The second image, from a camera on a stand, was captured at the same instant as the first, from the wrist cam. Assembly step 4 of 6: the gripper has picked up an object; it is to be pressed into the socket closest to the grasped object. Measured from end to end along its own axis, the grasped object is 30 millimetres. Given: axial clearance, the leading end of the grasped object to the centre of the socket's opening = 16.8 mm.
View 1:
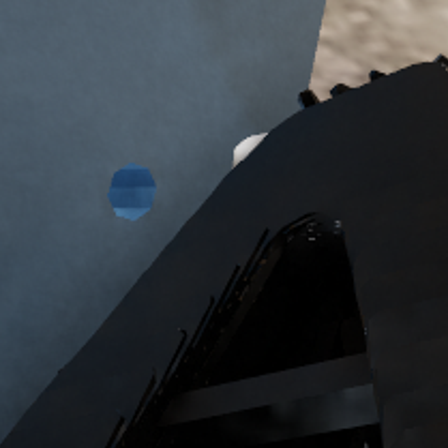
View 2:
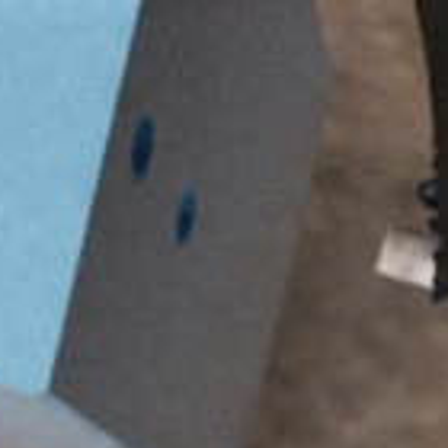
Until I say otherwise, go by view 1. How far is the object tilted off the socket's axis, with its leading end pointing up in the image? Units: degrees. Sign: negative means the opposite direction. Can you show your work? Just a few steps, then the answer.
Leading end at x=248, y=165
10 mm back along its center line: x=347, y=146
If it were straight, that would be at x=340, y=162
The difference has a component of 17.0 px up in the image
At about 13.3 px/mm, that's 17.0 / 13.3 = 1.3 mm
Its tail end leans asin(1.3 / 10) = 7° that way, so its leading end points down in the image
Final answer: -7
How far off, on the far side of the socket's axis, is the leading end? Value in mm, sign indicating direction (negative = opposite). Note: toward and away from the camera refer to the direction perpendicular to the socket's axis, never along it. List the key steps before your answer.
View 1: leading end at x=248, y=165, socket at x=132, y=191
View 2: leading end at x=381, y=245, socket at x=186, y=217
Let g be the gap along the axis, d the offset away from view 1's camera, and s the offset downward in view 1
s ≈ -2.1 mm
In view 1 it looks 9.1 mm out along the axis: 0.58 g + 0.81 d + 0.02 s = 9.1
In view 2 it looks 16.8 mm out along the axis: 0.97 g + 0.01 d - 0.24 s = 16.8
Solving: g = 16.8 mm, d = -0.7 mm
Final answer: -0.7
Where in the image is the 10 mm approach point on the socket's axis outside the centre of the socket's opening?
x=201, y=191
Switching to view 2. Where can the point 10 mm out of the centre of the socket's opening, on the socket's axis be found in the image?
x=298, y=239
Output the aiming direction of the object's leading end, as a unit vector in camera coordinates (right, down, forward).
[-0.96, -0.29, 0.00]
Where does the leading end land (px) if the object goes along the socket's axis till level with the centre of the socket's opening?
x=193, y=209
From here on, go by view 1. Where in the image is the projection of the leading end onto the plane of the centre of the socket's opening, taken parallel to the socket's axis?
x=126, y=169
